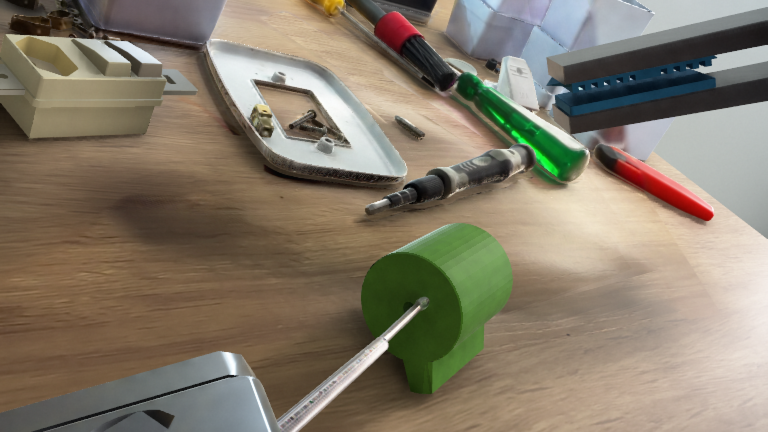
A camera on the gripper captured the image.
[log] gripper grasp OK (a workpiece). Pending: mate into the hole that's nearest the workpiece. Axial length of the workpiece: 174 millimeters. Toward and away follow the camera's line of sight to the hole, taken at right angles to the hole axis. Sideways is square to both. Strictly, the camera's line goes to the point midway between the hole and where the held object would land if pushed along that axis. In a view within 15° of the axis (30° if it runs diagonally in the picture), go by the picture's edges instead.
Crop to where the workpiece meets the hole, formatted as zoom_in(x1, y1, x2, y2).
zoom_in(380, 260, 480, 360)
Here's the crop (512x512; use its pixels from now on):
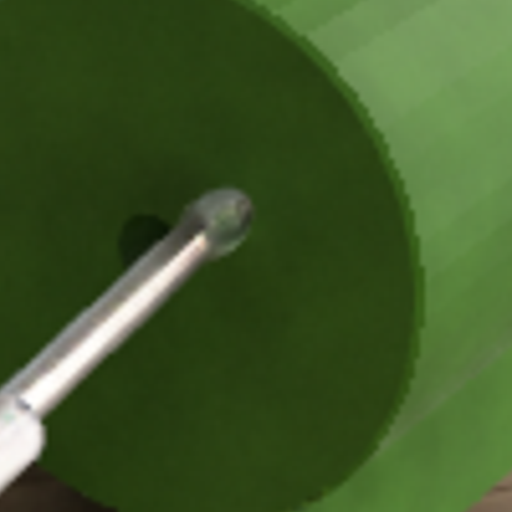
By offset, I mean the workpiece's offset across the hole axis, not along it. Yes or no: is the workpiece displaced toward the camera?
Yes
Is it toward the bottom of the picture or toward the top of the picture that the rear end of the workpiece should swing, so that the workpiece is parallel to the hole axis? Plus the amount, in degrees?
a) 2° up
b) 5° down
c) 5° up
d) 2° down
c
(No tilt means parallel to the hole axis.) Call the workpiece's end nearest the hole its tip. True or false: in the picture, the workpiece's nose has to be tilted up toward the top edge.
False
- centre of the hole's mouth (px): (149, 250)
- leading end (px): (233, 208)
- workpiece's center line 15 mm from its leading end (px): (135, 295)
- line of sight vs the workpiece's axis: 34°
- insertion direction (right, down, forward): [0.51, -0.22, 0.83]
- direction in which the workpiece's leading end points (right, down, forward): [0.46, -0.28, 0.84]
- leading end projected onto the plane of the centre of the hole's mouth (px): (233, 208)
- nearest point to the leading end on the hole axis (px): (148, 250)
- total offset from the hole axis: 0.77 cm
